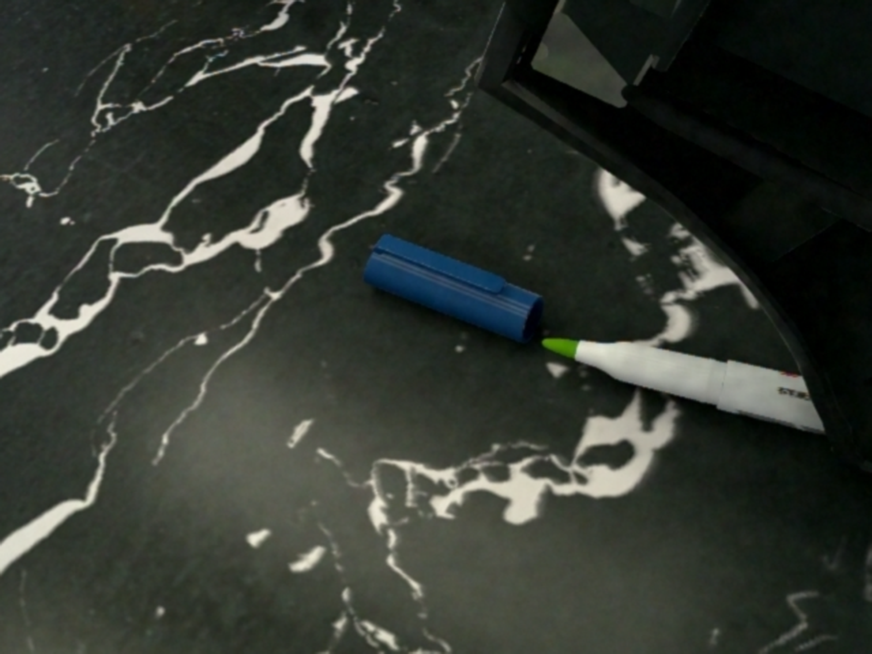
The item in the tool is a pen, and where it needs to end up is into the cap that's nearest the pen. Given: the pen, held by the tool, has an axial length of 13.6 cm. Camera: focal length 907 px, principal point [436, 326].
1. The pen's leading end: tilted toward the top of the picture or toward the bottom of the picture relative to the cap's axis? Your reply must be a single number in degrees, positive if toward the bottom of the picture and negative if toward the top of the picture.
8
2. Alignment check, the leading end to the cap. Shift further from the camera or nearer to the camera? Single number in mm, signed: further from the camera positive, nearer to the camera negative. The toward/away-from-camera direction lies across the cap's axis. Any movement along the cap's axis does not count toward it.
2.9
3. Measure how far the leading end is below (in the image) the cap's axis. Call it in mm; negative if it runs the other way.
3.6
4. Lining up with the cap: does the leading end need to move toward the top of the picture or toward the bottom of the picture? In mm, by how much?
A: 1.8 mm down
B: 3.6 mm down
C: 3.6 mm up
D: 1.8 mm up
C
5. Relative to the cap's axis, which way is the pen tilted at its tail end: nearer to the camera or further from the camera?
further
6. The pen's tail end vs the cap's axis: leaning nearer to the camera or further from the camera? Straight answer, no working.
further
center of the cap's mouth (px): [533, 320]
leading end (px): [542, 341]
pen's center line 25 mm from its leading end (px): [661, 369]
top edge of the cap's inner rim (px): [541, 299]
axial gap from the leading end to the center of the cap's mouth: 4.5 mm
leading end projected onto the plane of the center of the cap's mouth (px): [523, 334]
